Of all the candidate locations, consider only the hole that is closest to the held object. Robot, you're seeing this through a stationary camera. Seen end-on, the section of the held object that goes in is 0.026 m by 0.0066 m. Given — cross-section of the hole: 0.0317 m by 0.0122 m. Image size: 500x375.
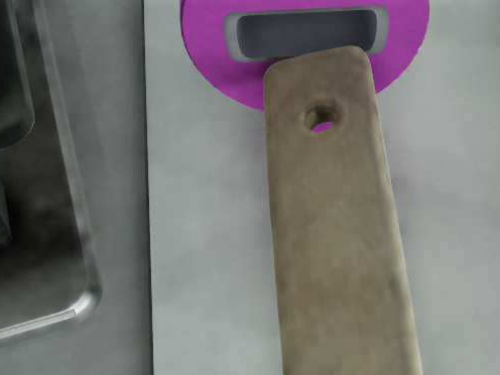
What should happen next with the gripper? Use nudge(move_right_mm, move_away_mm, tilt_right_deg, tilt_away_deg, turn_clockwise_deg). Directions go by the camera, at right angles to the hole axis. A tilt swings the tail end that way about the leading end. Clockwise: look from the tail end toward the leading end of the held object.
nudge(-1.1, -7.4, 0, 1, 13)
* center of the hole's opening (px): (307, 34)
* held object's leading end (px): (315, 58)
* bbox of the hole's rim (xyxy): [233, 9, 379, 59]
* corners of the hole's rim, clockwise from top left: (233, 16), (379, 9), (374, 51), (240, 59)
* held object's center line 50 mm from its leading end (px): (336, 243)
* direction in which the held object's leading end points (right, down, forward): [-0.10, -0.91, 0.40]
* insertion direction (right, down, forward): [-0.11, -0.92, 0.39]

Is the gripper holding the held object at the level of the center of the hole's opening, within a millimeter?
yes
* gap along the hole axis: 0.1 mm
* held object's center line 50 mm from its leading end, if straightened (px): (338, 244)
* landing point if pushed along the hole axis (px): (315, 58)
